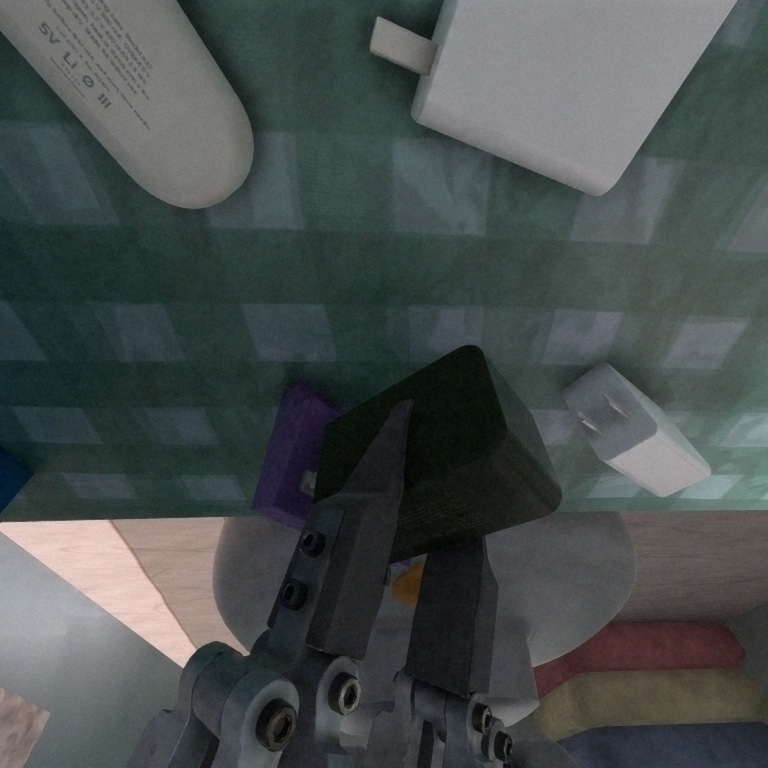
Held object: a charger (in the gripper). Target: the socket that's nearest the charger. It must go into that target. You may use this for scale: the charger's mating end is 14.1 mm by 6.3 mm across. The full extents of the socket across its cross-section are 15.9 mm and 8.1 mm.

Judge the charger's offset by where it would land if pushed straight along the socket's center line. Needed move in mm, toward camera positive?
-1.7 mm
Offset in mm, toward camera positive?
1.7 mm
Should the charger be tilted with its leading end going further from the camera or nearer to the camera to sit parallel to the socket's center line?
further
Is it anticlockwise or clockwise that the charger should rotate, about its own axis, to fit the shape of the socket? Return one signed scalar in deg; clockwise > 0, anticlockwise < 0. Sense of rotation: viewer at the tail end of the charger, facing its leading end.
0
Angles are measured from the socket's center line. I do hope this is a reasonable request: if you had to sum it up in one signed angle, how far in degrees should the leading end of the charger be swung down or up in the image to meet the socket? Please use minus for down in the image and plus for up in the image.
+9°
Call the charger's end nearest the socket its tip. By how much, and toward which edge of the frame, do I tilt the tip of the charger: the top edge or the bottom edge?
9° toward the top edge
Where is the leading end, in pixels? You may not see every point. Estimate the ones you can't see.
[323, 488]
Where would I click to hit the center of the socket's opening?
[320, 488]
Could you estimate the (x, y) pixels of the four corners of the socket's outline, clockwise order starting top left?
[307, 470], [337, 486], [332, 505], [301, 489]
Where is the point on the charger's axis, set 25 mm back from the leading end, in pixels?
[372, 465]
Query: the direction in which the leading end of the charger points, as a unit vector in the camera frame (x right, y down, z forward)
[-0.78, 0.45, 0.43]
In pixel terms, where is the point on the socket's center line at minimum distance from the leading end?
[326, 486]
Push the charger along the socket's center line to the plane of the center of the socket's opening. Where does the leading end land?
[316, 489]
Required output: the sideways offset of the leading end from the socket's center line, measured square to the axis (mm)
1.7
